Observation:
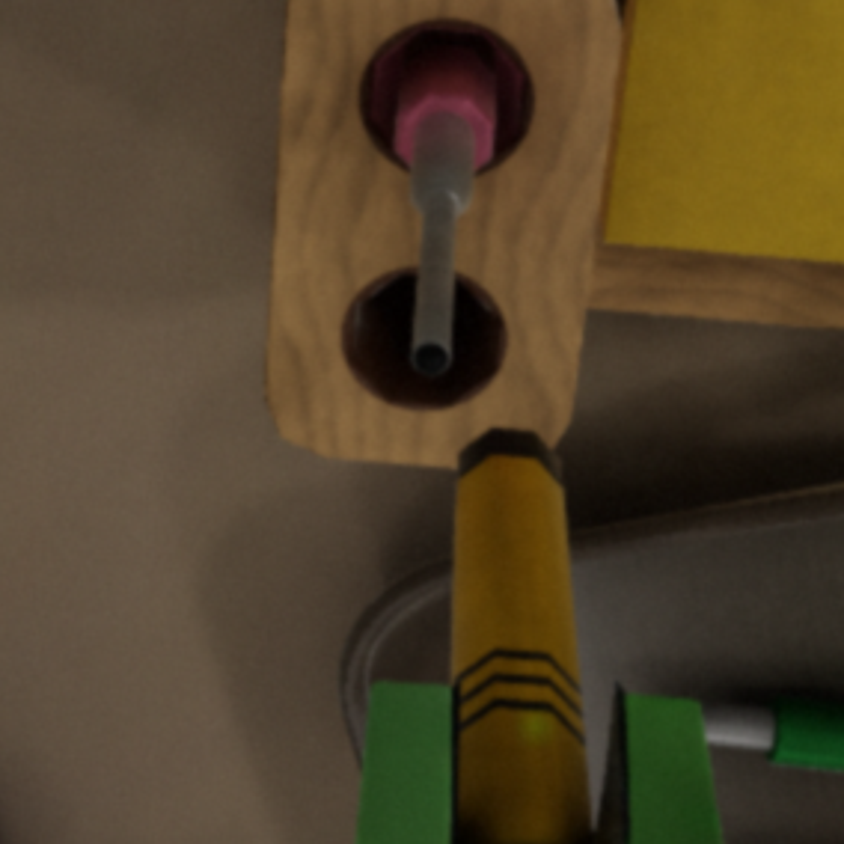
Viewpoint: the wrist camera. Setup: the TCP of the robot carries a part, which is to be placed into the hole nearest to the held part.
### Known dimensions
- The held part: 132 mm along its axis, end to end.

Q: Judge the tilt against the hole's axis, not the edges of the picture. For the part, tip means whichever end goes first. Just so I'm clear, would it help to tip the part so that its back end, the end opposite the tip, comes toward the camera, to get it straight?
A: No

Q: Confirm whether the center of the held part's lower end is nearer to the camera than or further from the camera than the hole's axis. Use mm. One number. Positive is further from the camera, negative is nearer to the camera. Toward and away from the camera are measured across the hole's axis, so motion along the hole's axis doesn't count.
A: -0.6
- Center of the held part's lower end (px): (507, 470)
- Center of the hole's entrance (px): (424, 339)
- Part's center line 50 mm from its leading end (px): (515, 720)
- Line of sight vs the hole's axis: 30°
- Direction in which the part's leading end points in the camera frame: [-0.01, -0.29, 0.96]
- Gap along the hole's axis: 33.4 mm
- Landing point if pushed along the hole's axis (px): (505, 338)
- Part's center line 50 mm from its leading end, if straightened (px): (512, 753)
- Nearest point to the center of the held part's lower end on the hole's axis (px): (414, 472)
